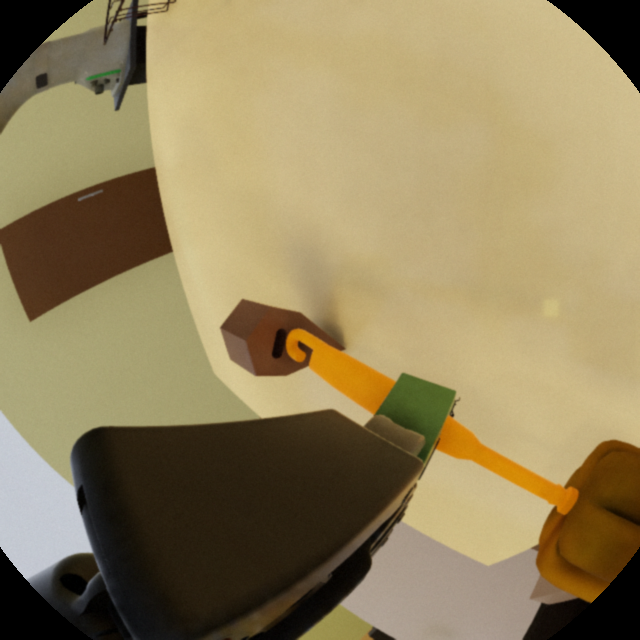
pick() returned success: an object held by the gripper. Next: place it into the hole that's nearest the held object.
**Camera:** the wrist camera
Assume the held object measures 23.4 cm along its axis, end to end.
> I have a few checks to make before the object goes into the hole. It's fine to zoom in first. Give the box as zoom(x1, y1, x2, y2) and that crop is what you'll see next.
zoom(240, 270, 380, 410)
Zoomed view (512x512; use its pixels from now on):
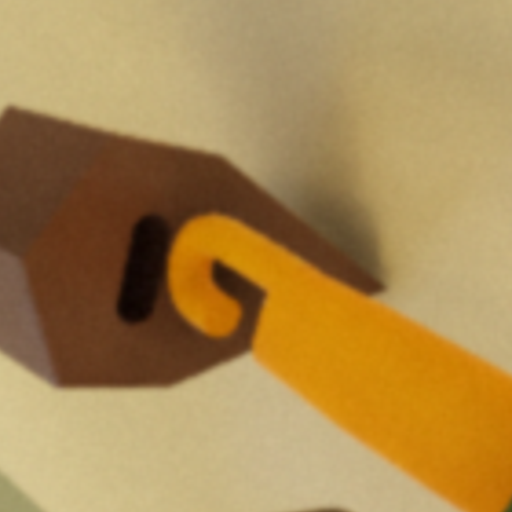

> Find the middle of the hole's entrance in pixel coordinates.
[143, 269]

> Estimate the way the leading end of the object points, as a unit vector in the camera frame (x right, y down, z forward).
[-0.64, -0.32, 0.70]

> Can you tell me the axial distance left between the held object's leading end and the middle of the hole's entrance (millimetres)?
2.9

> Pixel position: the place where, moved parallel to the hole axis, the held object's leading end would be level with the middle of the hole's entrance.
[168, 243]

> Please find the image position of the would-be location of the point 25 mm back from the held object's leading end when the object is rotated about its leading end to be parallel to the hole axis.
[296, 291]

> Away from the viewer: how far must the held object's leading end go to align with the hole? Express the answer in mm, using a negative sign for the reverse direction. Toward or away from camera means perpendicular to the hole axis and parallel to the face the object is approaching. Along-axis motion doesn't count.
-2.8

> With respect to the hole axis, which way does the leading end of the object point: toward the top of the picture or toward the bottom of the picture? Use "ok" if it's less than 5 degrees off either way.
Up

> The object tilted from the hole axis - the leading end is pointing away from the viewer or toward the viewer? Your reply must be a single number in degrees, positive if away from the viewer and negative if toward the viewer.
1
